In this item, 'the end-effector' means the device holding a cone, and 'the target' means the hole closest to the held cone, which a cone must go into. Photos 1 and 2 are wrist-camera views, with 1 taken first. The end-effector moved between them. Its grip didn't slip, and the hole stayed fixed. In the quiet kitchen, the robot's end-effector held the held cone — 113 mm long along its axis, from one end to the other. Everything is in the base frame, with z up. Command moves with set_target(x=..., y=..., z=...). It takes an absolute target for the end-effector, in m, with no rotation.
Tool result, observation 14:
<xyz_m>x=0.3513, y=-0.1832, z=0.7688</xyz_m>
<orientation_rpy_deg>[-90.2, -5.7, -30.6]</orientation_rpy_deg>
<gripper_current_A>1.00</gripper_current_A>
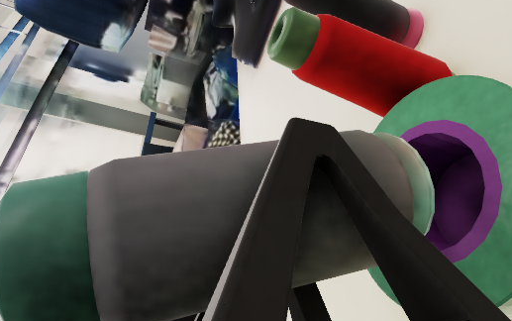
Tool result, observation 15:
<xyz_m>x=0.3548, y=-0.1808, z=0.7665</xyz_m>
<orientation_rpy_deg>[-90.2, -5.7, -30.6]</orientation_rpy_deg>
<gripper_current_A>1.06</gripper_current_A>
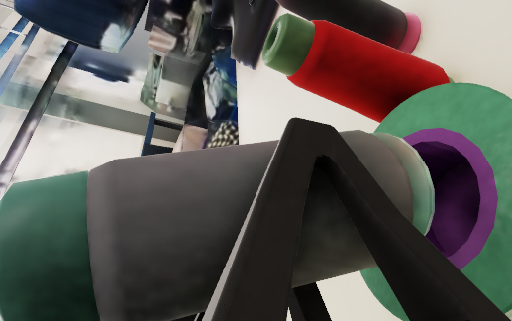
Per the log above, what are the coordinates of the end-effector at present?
x=0.3548, y=-0.1808, z=0.7665
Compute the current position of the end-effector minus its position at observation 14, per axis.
x=0.0035, y=0.0024, z=-0.0023
